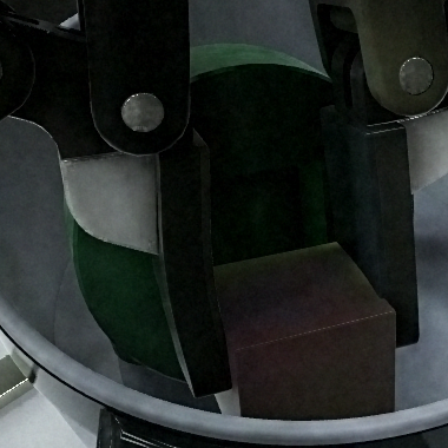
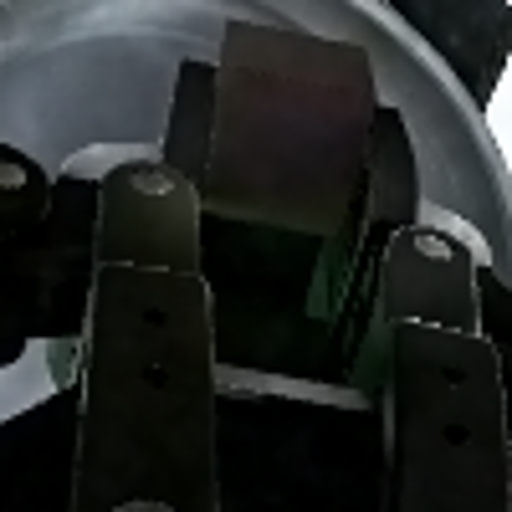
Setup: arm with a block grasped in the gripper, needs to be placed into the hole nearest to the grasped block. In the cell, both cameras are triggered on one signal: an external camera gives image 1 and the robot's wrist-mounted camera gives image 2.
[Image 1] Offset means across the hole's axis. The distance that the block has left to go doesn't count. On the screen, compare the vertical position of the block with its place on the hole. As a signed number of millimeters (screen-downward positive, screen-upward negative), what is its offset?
+12 mm
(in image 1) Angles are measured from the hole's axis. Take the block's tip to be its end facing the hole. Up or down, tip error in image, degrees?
Up 3°
